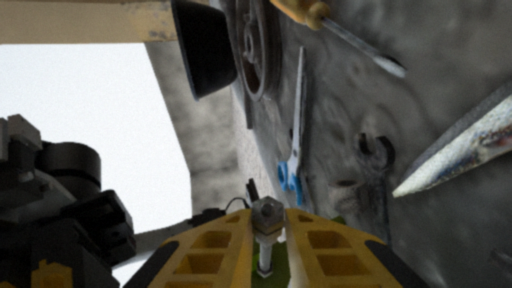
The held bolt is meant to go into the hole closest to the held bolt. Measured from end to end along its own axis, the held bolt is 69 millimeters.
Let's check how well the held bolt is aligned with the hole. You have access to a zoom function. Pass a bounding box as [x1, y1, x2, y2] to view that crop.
[220, 188, 320, 288]
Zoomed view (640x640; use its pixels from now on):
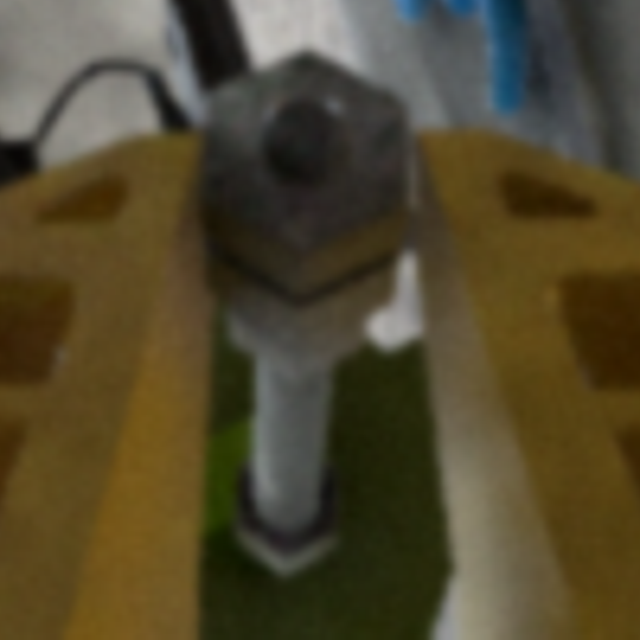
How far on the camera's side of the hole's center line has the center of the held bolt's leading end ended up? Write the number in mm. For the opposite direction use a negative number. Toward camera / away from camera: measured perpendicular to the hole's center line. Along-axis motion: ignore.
3.2
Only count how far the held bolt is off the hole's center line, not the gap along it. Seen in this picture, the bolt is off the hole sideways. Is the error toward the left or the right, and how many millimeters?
Toward the right, 3.1 mm
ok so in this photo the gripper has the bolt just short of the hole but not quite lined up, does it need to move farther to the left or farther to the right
farther to the left
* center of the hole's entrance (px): [256, 494]
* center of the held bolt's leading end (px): [286, 511]
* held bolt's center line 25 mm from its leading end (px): [291, 407]
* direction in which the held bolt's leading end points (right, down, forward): [0.01, 0.74, 0.68]
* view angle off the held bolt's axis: 18°
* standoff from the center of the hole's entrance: 6.1 mm
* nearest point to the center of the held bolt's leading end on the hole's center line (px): [256, 473]
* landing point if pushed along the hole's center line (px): [285, 531]
